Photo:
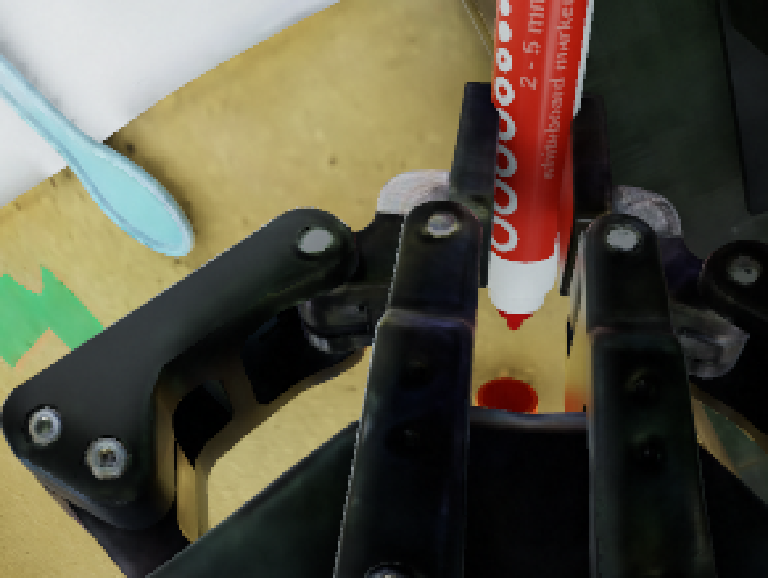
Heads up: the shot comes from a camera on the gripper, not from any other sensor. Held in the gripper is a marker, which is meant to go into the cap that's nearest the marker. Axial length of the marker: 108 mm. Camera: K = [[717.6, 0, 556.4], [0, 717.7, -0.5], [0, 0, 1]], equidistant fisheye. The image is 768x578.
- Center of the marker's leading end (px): (513, 325)
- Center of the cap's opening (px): (507, 397)
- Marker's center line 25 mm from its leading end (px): (521, 246)
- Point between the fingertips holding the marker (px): (532, 125)
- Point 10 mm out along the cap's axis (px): (509, 369)
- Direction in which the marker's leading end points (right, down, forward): [-0.10, 0.94, 0.32]

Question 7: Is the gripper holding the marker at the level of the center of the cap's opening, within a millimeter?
No
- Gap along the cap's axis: 28 mm
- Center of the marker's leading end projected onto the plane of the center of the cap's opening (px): (508, 407)

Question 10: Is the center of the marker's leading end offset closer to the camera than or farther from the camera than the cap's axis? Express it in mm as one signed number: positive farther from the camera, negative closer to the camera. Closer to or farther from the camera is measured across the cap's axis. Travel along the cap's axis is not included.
-4

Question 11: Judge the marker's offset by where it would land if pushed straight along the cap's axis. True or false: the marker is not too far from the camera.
True

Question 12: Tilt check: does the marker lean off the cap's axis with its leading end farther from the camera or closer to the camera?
Farther

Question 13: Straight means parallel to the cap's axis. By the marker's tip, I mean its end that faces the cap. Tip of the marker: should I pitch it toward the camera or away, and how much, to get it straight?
Toward, 7°
